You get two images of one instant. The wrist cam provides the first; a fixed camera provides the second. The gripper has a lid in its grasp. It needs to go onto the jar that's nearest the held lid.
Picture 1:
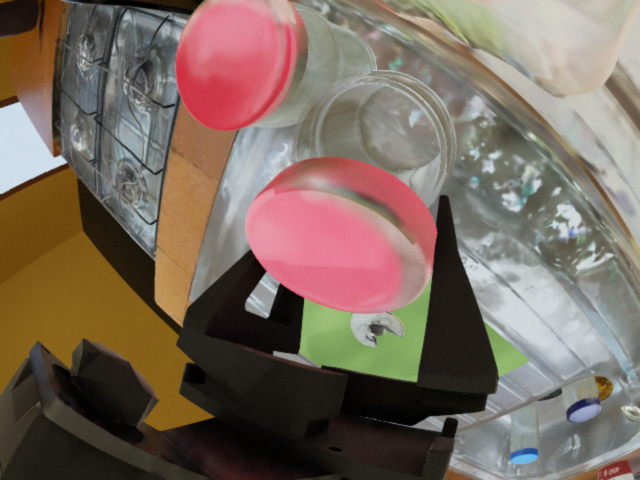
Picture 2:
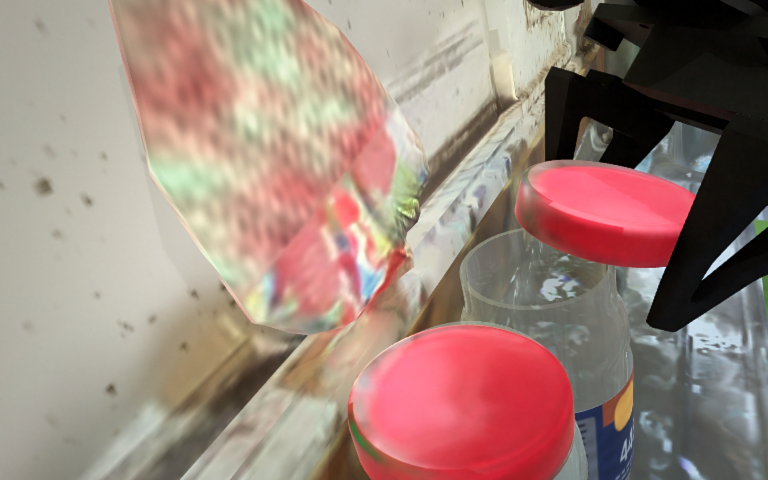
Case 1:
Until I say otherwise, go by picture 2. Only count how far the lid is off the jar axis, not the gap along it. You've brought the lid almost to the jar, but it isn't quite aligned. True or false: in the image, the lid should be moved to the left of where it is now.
True

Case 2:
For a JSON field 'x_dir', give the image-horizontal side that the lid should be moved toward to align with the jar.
left

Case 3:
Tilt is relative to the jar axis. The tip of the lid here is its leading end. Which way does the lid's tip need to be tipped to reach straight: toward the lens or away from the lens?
Away from the lens, by 5°.

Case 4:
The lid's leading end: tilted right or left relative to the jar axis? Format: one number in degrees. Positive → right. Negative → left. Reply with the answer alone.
-16

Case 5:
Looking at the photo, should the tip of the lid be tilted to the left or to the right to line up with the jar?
To the right.

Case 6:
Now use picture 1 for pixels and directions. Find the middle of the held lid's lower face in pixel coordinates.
(345, 233)

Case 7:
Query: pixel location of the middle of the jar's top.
(363, 157)

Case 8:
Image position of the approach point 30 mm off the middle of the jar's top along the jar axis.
(337, 178)

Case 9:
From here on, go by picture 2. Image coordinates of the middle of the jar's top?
(533, 262)

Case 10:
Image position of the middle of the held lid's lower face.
(599, 224)

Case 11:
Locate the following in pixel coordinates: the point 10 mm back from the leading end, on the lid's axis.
(606, 202)

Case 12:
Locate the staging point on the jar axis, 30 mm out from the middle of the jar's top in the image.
(526, 200)

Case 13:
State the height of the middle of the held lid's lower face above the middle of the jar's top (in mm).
13.1

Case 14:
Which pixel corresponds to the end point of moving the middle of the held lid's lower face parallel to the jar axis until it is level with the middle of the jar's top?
(600, 251)

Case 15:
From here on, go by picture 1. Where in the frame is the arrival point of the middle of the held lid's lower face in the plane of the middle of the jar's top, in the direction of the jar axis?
(355, 219)

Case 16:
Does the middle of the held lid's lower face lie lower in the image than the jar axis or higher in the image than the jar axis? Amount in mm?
27.7 mm lower

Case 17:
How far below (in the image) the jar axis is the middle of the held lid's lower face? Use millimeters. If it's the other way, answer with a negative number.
27.7
